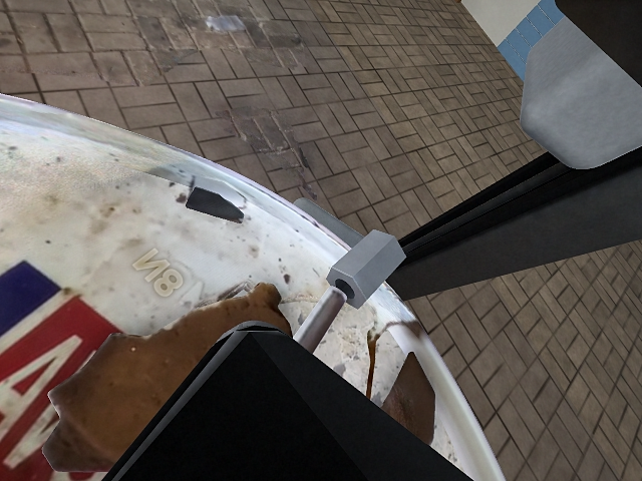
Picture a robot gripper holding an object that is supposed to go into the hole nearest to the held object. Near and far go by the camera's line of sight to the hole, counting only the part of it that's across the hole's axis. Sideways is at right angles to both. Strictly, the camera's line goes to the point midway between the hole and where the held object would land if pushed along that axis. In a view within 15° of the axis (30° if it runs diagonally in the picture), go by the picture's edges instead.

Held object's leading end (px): (338, 291)
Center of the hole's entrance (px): (344, 288)
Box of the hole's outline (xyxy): [335, 278, 354, 298]
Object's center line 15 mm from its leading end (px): (317, 323)
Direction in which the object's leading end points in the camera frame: [0.57, -0.75, 0.35]
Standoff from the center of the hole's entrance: 1.5 mm
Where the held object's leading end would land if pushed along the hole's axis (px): (341, 289)
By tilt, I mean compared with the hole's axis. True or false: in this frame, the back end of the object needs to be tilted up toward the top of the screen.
True
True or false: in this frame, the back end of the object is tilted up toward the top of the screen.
False
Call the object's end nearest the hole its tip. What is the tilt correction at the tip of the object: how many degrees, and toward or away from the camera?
12° away from the camera
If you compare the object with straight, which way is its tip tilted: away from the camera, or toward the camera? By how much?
Toward the camera, 12 degrees
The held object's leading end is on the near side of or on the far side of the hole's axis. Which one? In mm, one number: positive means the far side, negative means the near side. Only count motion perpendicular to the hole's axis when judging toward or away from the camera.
2.7
